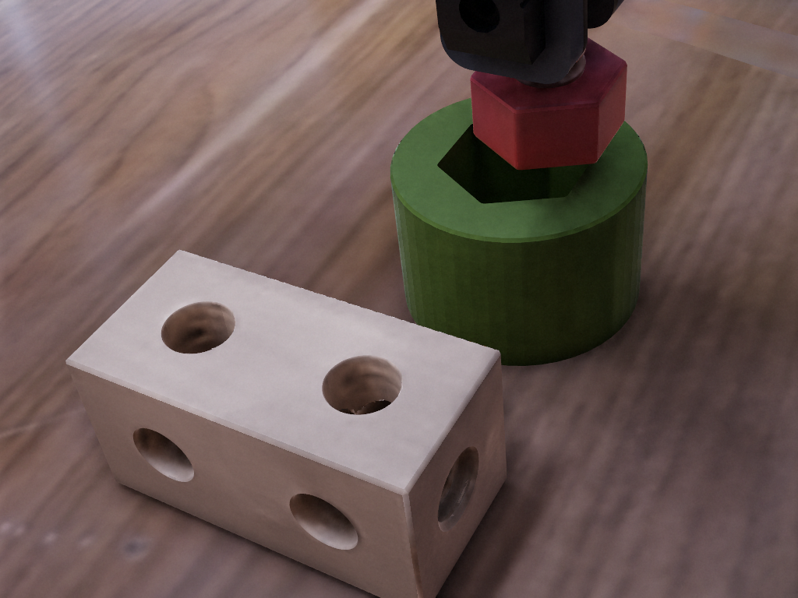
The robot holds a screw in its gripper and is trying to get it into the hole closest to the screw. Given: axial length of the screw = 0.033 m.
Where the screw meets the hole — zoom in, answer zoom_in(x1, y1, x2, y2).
zoom_in(330, 0, 710, 380)
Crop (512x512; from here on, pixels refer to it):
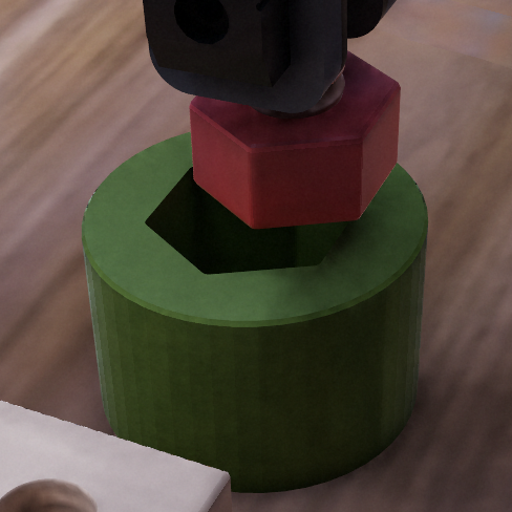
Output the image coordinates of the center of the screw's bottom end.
(295, 174)
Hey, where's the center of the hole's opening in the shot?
(252, 213)
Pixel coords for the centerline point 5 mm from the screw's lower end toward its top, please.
(294, 141)
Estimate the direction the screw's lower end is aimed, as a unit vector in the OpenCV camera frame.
[0.10, 0.73, 0.68]
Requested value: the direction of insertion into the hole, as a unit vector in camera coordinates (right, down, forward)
[0.10, 0.74, 0.67]
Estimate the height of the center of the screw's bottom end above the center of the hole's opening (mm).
8 mm
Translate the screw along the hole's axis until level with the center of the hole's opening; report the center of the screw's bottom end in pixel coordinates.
(295, 224)
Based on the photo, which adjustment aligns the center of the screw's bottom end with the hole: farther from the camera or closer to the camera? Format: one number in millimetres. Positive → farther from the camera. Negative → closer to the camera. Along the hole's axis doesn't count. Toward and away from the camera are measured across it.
3
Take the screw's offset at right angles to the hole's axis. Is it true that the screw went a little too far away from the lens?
No
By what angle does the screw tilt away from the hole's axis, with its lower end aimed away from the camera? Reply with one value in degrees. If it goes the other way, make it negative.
0.7
